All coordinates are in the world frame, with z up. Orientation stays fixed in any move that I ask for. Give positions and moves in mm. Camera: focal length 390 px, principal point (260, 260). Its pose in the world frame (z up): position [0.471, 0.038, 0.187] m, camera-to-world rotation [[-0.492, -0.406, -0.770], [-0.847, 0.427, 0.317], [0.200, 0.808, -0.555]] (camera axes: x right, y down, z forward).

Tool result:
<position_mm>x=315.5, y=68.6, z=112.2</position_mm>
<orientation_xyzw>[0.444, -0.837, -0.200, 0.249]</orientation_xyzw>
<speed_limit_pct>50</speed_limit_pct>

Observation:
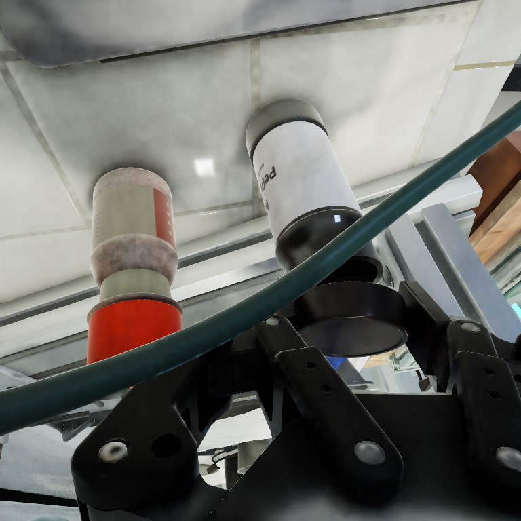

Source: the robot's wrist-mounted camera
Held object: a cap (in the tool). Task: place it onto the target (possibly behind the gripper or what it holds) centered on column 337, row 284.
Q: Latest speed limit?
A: 50%
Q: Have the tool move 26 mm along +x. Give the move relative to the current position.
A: x=26.0, y=0.0, z=0.0
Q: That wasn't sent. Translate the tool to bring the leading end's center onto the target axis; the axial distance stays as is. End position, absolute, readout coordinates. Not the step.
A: x=315.3, y=69.1, z=112.2
